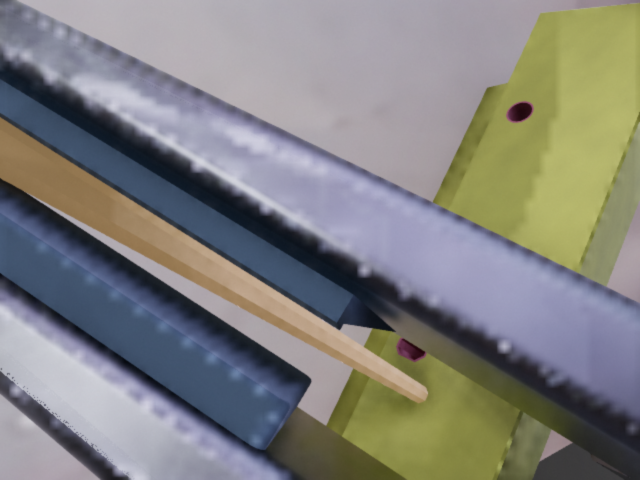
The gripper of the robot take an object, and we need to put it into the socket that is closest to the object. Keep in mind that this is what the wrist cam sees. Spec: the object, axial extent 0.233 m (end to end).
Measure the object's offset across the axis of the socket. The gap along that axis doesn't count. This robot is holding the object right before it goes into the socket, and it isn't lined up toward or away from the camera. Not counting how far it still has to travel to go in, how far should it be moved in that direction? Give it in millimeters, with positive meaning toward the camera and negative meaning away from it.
-9.0 mm
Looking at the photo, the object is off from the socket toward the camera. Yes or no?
Yes
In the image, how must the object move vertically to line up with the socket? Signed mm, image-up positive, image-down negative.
+9.8 mm
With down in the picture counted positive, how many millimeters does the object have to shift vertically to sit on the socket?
-9.8 mm
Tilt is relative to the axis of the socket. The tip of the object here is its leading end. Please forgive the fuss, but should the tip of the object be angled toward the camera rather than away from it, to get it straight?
No
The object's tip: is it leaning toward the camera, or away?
toward
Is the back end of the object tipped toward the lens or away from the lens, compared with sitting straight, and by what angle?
Away from the lens, 3.0°
